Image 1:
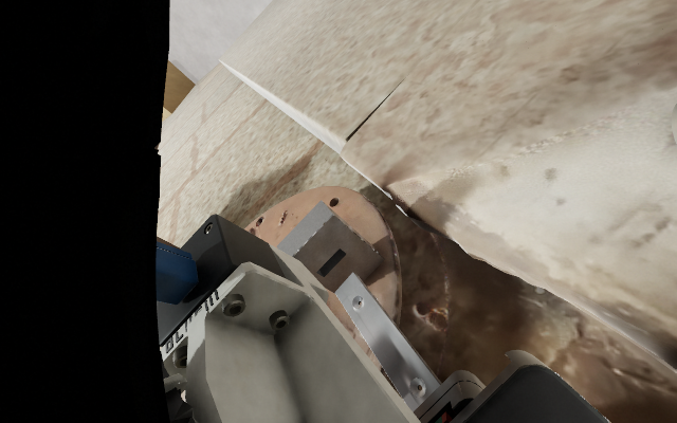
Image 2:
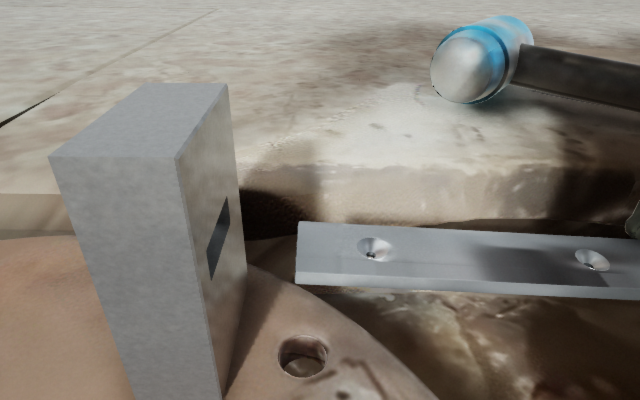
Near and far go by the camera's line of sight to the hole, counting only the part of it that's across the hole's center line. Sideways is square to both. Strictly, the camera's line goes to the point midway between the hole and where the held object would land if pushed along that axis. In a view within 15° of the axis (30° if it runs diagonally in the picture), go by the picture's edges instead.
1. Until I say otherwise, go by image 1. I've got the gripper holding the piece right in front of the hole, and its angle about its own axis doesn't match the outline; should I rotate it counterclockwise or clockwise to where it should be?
Rotate it 4° clockwise.
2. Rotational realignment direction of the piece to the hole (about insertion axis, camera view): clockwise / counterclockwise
clockwise
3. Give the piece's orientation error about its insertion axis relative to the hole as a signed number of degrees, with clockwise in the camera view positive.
-4°
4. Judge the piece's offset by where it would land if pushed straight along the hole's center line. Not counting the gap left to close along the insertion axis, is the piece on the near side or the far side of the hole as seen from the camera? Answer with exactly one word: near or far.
far
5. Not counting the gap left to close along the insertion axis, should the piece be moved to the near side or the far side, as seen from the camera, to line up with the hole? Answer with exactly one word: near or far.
near
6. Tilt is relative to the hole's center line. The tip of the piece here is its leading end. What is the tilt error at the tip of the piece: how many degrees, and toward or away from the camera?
3° toward the camera
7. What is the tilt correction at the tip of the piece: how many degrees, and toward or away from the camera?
3° away from the camera
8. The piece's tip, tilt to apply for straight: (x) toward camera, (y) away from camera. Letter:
y
